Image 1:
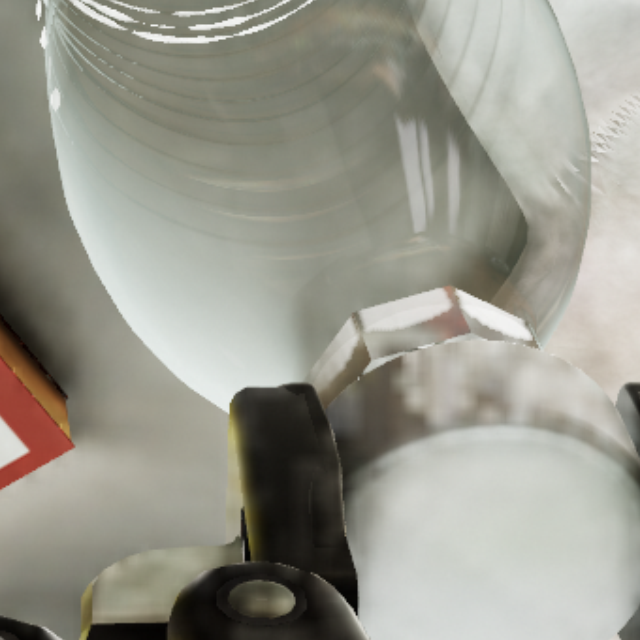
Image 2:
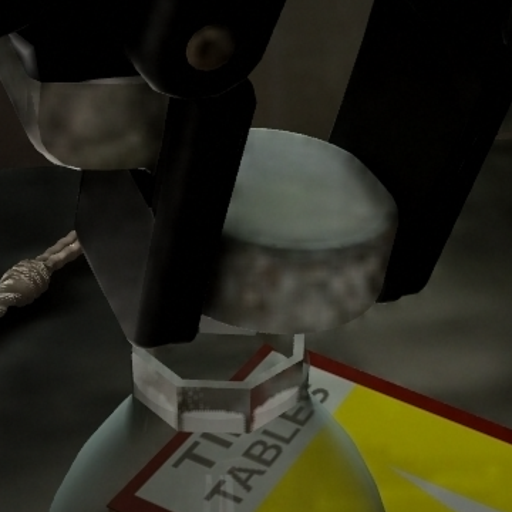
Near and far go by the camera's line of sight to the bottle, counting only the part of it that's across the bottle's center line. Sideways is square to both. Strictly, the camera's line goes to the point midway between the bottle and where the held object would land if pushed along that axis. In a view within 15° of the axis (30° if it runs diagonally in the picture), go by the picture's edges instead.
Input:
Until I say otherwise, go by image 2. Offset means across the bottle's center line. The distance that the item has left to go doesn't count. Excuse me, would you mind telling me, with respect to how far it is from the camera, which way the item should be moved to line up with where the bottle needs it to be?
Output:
Farther from the camera

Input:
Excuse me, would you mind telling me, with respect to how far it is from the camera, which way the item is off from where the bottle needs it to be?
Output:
Too near the camera

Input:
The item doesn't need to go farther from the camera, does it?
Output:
Yes, it does.

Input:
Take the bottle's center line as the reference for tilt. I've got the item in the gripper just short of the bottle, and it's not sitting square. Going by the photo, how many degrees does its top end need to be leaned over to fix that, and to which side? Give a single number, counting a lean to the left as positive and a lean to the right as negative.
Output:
5.6°

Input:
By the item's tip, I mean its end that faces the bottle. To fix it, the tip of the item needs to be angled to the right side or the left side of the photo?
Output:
It needs to be angled to the right side.

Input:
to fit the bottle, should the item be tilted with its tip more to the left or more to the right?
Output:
right

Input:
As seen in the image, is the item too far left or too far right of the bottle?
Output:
Too far right
